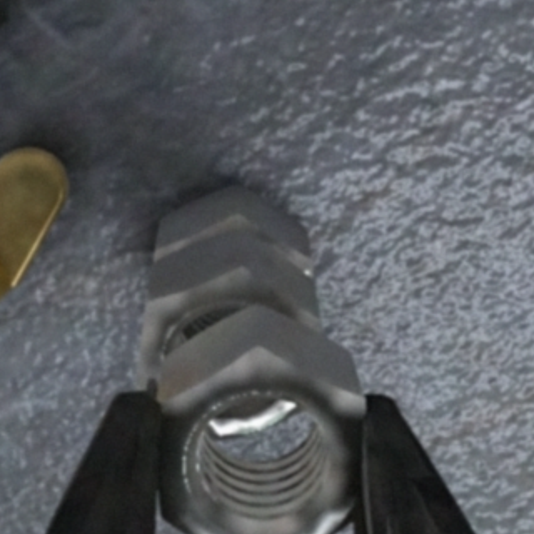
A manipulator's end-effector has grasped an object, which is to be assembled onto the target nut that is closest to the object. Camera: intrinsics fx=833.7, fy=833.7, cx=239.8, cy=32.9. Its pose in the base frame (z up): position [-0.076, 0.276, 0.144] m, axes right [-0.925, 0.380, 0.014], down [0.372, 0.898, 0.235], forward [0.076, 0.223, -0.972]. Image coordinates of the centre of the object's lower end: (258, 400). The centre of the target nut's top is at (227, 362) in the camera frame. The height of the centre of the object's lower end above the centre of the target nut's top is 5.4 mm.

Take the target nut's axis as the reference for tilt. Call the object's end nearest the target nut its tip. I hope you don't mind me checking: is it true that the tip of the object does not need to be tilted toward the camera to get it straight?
No

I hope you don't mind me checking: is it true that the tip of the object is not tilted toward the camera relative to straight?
Yes

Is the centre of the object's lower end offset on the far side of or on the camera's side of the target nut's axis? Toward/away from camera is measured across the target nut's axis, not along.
Far side

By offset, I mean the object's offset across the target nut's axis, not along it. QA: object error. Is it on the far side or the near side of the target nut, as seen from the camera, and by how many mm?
Far side, 1.8 mm

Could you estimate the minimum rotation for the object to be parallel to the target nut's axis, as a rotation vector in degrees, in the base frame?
[-6, 2, 0]

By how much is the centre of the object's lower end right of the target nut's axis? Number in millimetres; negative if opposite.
3.9

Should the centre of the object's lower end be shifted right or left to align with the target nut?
Left

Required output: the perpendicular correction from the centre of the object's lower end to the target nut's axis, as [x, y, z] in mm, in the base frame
[3.0, -3.1, 0.0]

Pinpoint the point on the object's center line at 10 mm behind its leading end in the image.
(261, 449)

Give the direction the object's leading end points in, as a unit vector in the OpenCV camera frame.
[-0.01, -0.12, 0.99]

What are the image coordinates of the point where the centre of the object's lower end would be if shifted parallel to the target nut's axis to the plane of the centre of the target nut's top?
(257, 373)

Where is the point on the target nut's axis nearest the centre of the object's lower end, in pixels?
(227, 389)
